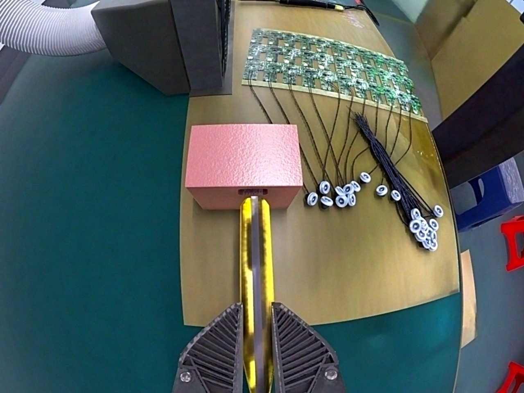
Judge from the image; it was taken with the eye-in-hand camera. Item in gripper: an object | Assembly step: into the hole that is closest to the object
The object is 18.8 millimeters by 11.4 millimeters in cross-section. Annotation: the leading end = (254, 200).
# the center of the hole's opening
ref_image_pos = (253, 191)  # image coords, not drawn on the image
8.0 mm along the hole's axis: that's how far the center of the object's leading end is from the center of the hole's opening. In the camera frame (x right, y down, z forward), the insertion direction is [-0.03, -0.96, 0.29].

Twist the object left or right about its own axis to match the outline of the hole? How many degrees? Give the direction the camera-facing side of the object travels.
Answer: right, 2°

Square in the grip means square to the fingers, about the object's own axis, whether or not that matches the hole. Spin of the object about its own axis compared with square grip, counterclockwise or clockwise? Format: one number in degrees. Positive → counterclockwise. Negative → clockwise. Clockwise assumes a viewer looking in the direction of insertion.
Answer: 1

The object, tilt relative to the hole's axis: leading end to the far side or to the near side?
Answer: far side

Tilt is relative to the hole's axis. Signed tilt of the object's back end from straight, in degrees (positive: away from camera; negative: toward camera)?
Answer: -15°

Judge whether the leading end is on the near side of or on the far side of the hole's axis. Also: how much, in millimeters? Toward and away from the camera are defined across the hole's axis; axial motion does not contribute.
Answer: Unclear from this view: somewhere between 7 mm to the near side and 3 mm to the far side. I'd look again from closer, or from another side.

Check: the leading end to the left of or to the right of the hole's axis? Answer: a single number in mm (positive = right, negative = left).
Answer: 1

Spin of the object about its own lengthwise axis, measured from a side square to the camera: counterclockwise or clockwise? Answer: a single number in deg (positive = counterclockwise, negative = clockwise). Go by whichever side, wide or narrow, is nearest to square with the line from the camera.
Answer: 1
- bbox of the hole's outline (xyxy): [237, 188, 268, 195]
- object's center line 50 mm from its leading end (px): (256, 274)
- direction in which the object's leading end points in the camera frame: [-0.03, -0.85, 0.53]
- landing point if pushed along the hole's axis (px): (254, 189)
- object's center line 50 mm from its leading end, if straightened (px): (256, 275)
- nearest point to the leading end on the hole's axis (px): (253, 202)
